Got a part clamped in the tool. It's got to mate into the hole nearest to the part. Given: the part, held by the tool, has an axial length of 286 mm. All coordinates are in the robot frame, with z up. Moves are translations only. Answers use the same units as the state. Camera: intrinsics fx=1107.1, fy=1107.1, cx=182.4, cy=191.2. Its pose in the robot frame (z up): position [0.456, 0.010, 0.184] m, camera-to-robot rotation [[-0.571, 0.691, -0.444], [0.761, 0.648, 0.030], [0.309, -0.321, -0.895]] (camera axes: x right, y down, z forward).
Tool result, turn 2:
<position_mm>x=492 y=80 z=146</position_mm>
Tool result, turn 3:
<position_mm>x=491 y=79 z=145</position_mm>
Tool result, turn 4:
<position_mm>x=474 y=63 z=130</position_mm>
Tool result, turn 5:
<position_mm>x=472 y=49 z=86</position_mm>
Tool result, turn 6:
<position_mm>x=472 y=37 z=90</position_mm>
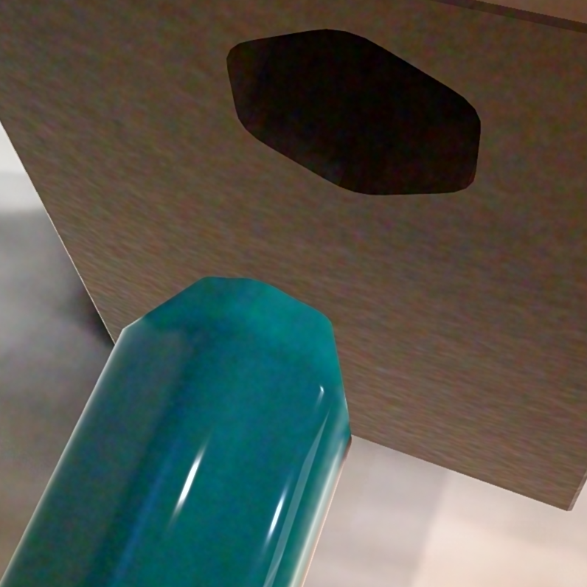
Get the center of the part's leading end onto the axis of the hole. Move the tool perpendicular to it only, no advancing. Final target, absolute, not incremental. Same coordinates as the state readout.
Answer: x=472 y=37 z=90
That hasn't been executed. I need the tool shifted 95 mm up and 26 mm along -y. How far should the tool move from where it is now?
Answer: x=0 y=-26 z=95
